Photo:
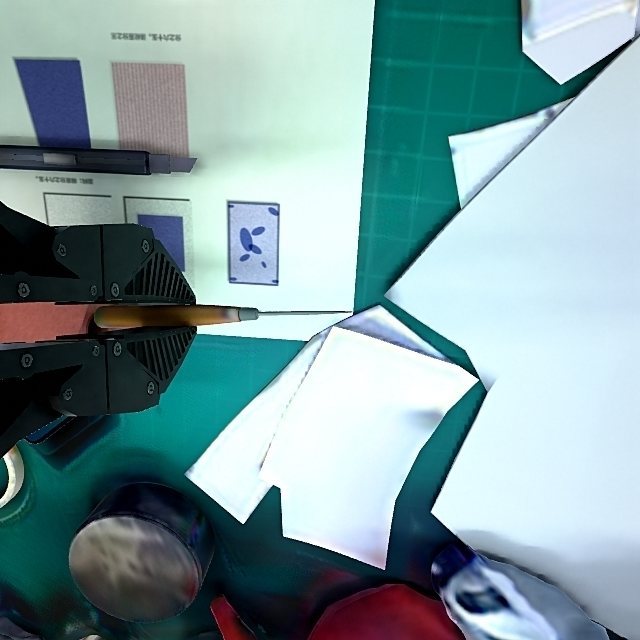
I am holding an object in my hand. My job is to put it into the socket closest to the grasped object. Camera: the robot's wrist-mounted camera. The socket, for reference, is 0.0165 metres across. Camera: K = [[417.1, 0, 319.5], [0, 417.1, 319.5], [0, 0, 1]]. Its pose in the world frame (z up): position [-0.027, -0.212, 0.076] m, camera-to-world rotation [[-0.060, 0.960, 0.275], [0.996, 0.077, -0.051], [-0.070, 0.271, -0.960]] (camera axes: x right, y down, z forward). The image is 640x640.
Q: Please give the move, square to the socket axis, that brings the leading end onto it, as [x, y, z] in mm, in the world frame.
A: [7.8, 0.2, -1.3]
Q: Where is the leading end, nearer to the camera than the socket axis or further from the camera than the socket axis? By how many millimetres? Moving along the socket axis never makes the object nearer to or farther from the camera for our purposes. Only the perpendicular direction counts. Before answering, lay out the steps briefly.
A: Leading end at (100, 317), socket at (97, 330)
Gap along the axis ≈ 3.1 mm
Pushed straight in, it lands at (94, 316)
Its miss has a component of 4.2 px nearer to the camera
Scale that way ≈ 1.14 px/mm
Offset = 4.2 / 1.14 = 3.7 mm
Final answer: 3.7 mm nearer
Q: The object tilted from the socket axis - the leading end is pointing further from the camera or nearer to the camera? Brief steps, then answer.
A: If it were straight, the object would be seen about 59° from end-on
It's seen about 51° from end-on
Its tail end leans 59 - 51 = 8° nearer to the camera, so its leading end points further from the camera
Final answer: Further
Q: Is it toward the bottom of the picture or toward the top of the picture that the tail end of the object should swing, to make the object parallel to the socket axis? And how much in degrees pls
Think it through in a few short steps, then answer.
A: Leading end at (100, 317)
50 mm back along its center line: (189, 315)
If it were straight, that would be at (195, 321)
The difference has a component of 5.7 px toward the top of the picture
At about 2.0 px/mm, that's 5.7 / 2.0 = 2.8 mm
Its tail end leans asin(2.8 / 50) = 3° that way, so its leading end points toward the bottom of the picture
Final answer: 3° down
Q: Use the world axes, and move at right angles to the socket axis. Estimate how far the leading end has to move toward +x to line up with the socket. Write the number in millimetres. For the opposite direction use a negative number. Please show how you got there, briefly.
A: Move toward the bottom of the picture ≈ 7.0 mm, along [0.95, 0.03, 0.31]
Move further from the camera ≈ 3.6 mm, along [0.31, 0.01, -0.95]
x: 7.0 × 0.95 + 3.6 × 0.31 = 7.8 mm
Final answer: 7.8
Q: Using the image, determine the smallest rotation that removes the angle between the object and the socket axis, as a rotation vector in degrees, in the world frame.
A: [-7, 0, -6]
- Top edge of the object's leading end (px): (100, 306)
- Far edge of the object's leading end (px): (107, 317)
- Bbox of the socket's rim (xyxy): [87, 314, 106, 346]
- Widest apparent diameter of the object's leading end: 21 px
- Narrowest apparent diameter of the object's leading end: 15 px
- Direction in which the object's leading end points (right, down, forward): [-0.98, 0.02, 0.19]
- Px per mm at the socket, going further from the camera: 1.1
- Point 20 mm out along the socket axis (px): (134, 332)
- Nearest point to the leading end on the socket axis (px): (103, 330)
